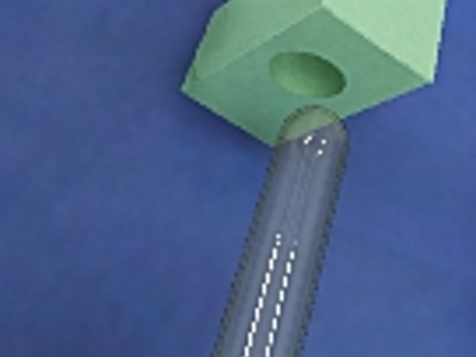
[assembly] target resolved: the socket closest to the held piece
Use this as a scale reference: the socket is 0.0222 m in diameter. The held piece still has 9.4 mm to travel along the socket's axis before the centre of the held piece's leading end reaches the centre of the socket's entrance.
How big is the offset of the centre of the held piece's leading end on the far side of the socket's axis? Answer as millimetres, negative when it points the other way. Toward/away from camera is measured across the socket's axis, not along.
0.4
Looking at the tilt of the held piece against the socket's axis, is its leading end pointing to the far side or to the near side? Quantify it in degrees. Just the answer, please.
0°
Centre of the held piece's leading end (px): (321, 111)
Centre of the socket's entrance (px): (306, 75)
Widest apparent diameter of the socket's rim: 80 px
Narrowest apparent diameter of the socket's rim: 42 px
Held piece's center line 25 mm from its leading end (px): (298, 198)
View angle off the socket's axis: 58°
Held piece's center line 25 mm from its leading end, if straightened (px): (298, 198)
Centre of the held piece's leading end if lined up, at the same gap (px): (298, 104)
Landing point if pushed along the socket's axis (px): (329, 82)
